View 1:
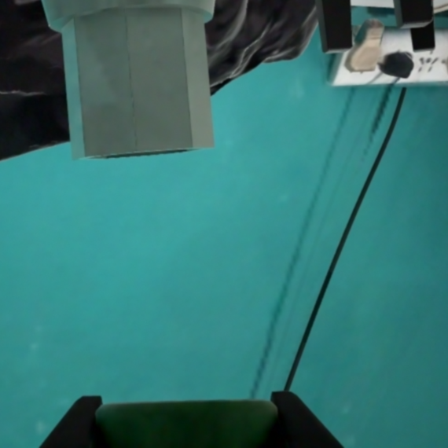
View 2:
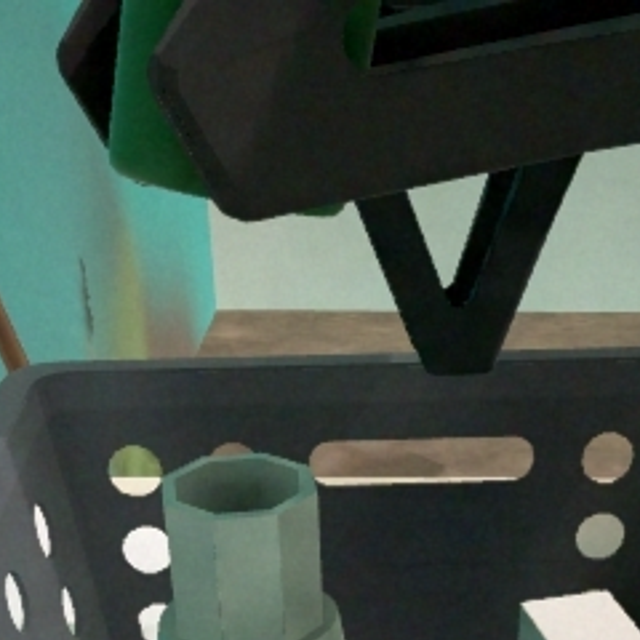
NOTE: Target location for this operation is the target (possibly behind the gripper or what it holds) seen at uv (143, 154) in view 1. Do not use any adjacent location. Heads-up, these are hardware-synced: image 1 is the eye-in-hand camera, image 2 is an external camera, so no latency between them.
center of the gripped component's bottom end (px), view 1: (185, 401)
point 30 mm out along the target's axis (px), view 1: (162, 393)
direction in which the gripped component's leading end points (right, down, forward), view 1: [-0.02, -0.95, 0.30]
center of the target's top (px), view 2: (238, 484)
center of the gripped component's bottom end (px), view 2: (226, 196)
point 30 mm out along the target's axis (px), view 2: (216, 204)
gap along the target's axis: 31 mm
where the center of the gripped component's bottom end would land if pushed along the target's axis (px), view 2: (248, 493)
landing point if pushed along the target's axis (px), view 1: (165, 152)

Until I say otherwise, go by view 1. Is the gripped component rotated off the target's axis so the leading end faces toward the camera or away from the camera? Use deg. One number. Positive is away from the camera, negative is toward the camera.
+15.1

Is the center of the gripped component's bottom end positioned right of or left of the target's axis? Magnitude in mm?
right, 3 mm

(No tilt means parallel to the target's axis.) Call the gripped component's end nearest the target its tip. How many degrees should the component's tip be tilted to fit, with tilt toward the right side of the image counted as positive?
-3.8°

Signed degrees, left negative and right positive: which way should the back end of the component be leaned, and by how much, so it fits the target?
+3.8°

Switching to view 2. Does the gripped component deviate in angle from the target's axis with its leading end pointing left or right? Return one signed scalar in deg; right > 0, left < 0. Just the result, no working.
-12.5
